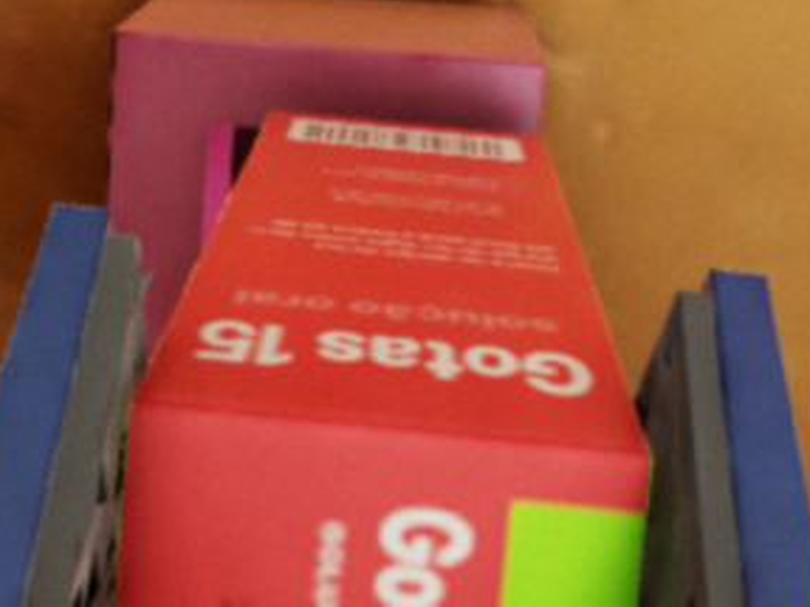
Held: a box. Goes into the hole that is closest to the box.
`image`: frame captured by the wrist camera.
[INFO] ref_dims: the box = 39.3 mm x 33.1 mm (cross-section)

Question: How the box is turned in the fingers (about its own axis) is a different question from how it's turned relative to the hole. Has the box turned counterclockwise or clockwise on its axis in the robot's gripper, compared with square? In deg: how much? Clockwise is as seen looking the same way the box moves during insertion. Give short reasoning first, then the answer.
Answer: Across its leading end, its midline runs from (255, 268) to (528, 295)
Square in the fingers, that would run from (255, 267) to (528, 297)
So it's rolled about 1° counterclockwise
Answer: Counterclockwise, 1 degree
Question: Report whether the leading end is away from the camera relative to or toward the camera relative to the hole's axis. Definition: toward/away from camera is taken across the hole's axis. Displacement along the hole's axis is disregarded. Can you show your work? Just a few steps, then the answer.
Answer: Leading end at (391, 282), hole at (332, 288)
Gap along the axis ≈ 7.4 mm
Pushed straight in, it lands at (393, 262)
Its miss has a component of 35.0 px toward the camera
Scale that way ≈ 7.72 px/mm
Offset = 35.0 / 7.72 = 4.5 mm
Answer: Toward
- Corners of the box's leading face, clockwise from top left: (269, 109), (545, 136), (512, 452), (242, 425)
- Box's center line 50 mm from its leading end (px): (379, 465)
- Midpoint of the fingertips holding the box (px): (392, 356)
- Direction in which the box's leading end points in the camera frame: [0.03, -0.09, 1.00]
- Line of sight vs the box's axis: 18 degrees
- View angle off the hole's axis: 20 degrees
